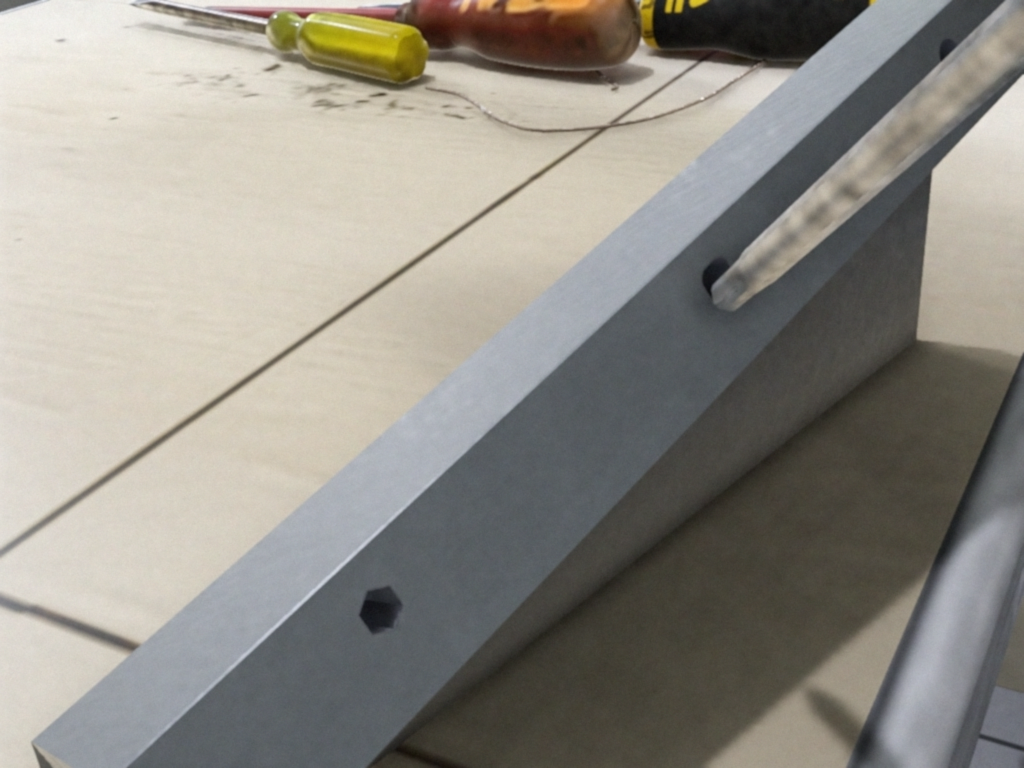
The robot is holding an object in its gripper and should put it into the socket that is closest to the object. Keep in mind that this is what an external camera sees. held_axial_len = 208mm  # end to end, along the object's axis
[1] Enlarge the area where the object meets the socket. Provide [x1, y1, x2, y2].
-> [620, 180, 880, 440]
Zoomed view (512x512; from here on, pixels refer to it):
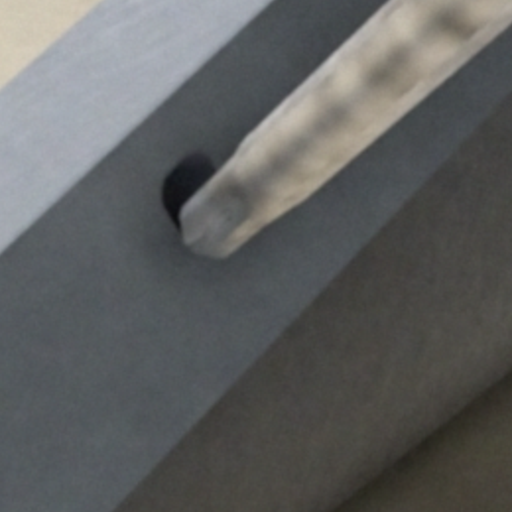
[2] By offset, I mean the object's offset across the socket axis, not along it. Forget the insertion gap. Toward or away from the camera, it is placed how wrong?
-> Too much toward the camera
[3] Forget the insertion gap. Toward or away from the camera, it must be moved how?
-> Away from the camera
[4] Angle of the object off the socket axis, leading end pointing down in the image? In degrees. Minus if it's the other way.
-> 15
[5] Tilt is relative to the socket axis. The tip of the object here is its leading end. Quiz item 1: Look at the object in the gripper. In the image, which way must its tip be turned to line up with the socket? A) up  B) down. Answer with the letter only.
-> A
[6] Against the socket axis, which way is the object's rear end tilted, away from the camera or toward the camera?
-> Toward
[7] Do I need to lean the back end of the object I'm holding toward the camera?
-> No.
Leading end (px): (192, 243)
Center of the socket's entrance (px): (196, 198)
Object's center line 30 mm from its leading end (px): (369, 83)
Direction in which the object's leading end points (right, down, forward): [-0.21, 0.27, 0.94]
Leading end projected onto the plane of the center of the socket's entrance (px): (166, 248)
